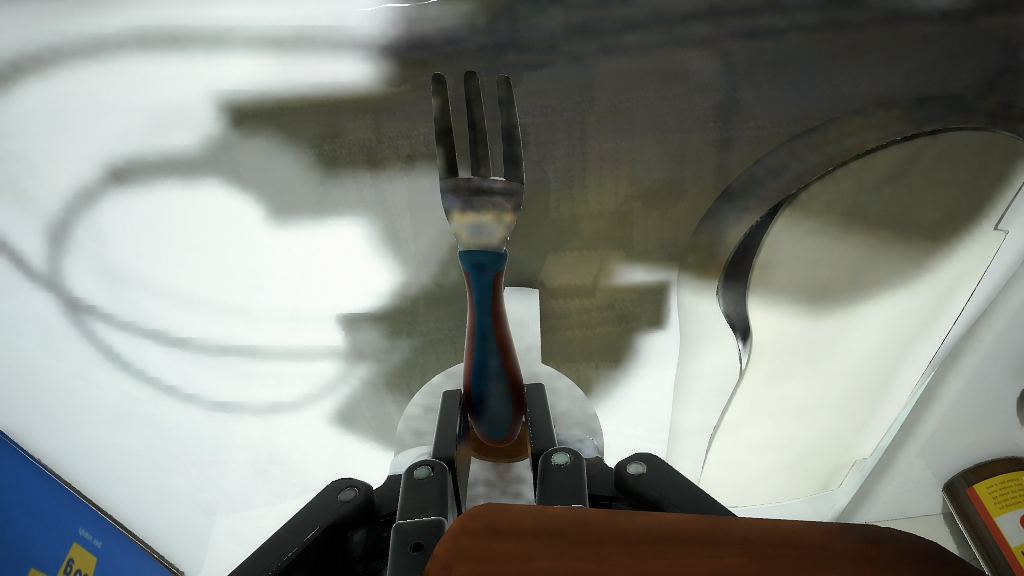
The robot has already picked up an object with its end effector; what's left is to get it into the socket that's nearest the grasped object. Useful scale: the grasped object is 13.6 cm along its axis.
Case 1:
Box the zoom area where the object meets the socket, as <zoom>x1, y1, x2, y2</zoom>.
<zoom>340, 260, 570, 490</zoom>
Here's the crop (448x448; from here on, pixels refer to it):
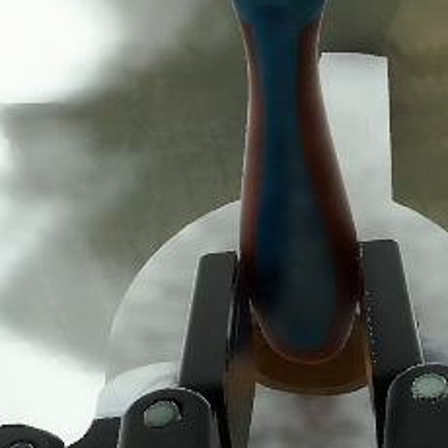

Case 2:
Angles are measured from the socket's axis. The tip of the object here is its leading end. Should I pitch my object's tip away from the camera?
Yes.

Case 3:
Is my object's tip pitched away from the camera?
No.

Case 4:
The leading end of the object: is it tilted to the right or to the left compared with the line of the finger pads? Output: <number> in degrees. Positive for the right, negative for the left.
-2.7

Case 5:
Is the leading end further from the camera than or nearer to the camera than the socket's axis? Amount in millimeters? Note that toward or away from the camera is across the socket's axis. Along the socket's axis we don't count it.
3.3 mm nearer

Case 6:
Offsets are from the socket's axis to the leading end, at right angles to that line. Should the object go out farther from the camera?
Yes

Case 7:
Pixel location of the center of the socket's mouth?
(309, 347)

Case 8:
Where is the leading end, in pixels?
(307, 355)

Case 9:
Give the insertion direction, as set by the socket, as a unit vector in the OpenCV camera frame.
[0.01, 0.69, 0.72]

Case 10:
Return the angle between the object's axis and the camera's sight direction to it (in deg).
33.1

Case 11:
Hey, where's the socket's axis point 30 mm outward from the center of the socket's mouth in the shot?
(304, 253)

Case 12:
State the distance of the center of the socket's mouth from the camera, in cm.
23.4 cm

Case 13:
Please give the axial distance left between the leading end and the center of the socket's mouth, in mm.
3.1

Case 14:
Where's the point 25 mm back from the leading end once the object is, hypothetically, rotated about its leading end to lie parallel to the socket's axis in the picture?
(302, 277)

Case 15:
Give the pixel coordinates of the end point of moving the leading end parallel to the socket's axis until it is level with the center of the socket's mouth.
(307, 364)

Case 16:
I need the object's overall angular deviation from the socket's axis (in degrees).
2.9
